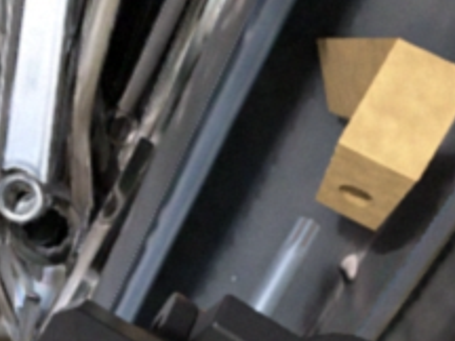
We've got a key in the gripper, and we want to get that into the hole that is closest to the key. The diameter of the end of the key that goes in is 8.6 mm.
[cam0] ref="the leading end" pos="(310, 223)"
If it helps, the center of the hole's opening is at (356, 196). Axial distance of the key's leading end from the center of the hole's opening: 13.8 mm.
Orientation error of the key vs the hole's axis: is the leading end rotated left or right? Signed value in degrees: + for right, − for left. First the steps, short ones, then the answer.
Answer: Leading end at (310, 223)
20 mm back along its center line: (276, 280)
If it were straight, that would be at (275, 281)
The difference has a component of 0.2 px right
At about 3.38 px/mm, that's 0.2 / 3.38 = 0.1 mm
Its tail end leans asin(0.1 / 20) = 0° that way
Answer: 0
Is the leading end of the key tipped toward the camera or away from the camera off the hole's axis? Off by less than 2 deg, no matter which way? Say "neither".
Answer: Away
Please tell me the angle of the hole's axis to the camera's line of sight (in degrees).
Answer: 69 deg
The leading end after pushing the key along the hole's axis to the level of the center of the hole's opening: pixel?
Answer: (334, 182)
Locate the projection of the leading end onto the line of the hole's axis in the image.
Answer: (332, 236)
